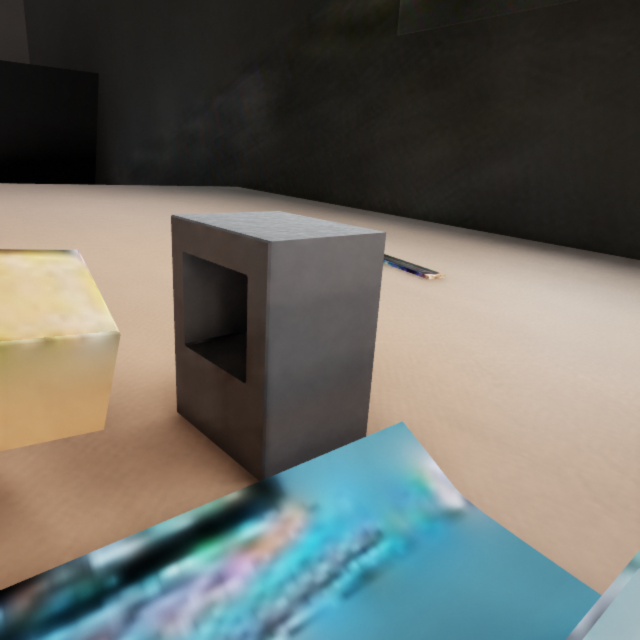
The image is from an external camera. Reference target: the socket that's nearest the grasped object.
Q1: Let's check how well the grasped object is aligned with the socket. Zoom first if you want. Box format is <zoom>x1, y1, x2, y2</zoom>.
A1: <zoom>20, 180, 370, 530</zoom>
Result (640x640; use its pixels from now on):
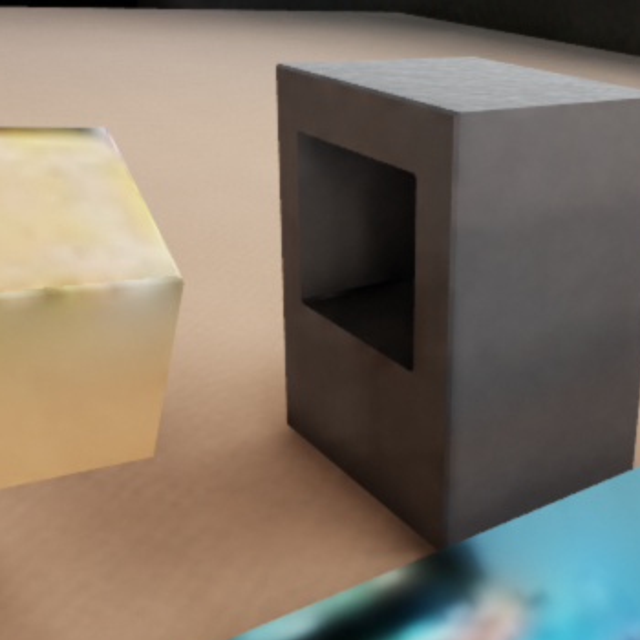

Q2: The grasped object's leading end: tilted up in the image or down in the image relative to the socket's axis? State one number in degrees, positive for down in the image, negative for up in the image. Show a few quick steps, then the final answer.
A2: Leading end at (132, 288)
10 mm back along its center line: (46, 296)
If it were straight, that would be at (47, 303)
The difference has a component of 7.1 px up in the image
At about 8.3 px/mm, that's 7.1 / 8.3 = 0.9 mm
Its back end leans asin(0.9 / 10) = 5° that way, so its leading end points down in the image
Answer: 5

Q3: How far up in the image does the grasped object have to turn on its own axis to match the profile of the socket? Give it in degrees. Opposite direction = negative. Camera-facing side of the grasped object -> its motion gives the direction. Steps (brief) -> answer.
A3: Across its leading end, its midline runs from (120, 371) to (146, 195)
Matched to the socket, that would run from (132, 391) to (133, 178)
So it's rolled about 21° down in the image
Answer: 21

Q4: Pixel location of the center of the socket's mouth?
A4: (352, 245)

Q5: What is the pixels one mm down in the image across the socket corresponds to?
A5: 6.6

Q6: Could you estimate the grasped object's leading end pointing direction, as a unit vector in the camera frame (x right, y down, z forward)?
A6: [0.76, -0.08, 0.64]

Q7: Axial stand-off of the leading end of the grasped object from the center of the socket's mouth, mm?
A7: 32.4 mm
